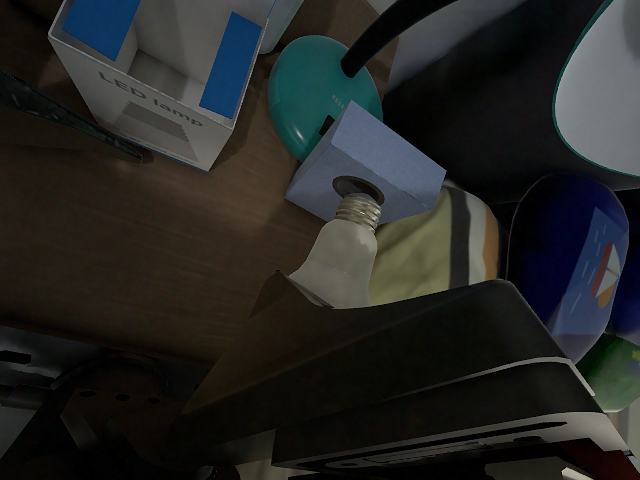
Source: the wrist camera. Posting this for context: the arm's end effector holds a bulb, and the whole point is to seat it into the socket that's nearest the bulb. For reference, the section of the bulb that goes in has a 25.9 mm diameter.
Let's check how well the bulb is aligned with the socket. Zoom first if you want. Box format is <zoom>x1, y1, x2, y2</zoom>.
<zoom>230, 120, 470, 360</zoom>
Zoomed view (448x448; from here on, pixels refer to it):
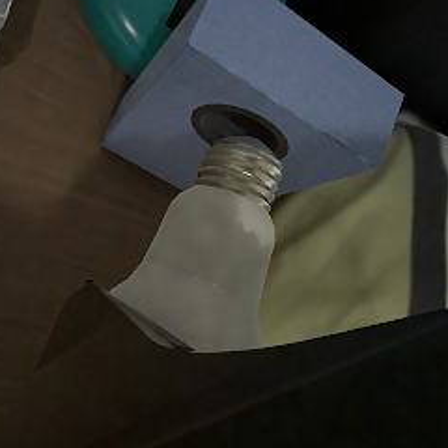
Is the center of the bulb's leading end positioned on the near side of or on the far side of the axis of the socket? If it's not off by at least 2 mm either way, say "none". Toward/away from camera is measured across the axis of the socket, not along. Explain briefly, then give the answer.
Leading end at (251, 141), socket at (238, 135)
Gap along the axis ≈ 9.7 mm
Pushed straight in, it lands at (261, 117)
Its miss has a component of 25.6 px to the near side
Scale that way ≈ 1.41 px/mm
Offset = 25.6 / 1.41 = 18.2 mm
=> near side
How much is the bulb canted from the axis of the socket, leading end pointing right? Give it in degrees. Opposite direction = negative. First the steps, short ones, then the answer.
Leading end at (251, 141)
50 mm back along its center line: (198, 285)
If it were straight, that would be at (194, 282)
The difference has a component of 5.8 px right
At about 3.28 px/mm, that's 5.8 / 3.28 = 1.8 mm
Its back end leans asin(1.8 / 50) = 2° that way, so its leading end points left
=> -2
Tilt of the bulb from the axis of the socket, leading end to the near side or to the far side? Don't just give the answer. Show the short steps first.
If it were straight, the bulb would be seen about 63° from end-on
It's seen about 69° from end-on
Its back end leans 69 - 63 = 6° to the far side, so its leading end points to the near side
=> near side
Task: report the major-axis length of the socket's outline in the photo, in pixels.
83
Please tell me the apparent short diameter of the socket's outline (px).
39
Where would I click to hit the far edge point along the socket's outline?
(232, 152)
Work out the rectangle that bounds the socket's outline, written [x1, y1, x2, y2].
[200, 110, 278, 157]
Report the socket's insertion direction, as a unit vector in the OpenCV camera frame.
[0.39, -0.89, 0.24]
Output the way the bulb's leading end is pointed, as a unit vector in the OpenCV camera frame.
[0.36, -0.92, 0.14]
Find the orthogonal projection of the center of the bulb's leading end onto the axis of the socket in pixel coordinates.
(229, 157)
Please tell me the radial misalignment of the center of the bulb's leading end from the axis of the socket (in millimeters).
18.8
